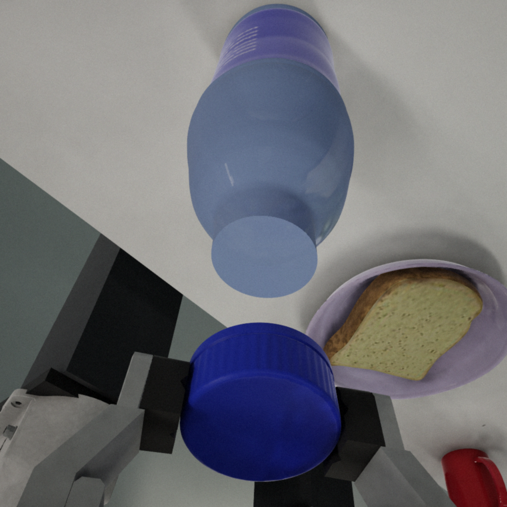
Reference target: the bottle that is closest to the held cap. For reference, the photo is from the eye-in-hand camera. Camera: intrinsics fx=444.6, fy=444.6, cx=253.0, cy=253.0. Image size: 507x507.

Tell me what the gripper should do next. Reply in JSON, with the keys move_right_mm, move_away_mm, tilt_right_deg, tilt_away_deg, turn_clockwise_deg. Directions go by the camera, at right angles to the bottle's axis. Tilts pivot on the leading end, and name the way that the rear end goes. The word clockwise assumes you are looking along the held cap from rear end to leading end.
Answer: {"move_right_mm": -0.4, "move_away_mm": -13.6, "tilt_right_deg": -2, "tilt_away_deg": 12, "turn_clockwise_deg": 0}
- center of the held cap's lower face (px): (259, 379)
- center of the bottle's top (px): (263, 260)
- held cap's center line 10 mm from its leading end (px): (259, 407)
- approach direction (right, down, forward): [0.05, -0.64, 0.77]
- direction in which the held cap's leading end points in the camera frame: [0.01, -0.47, 0.88]
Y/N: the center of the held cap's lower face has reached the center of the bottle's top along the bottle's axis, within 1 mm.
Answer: no
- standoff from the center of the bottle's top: 35.4 mm
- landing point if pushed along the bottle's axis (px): (263, 290)
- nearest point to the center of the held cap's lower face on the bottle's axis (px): (259, 349)
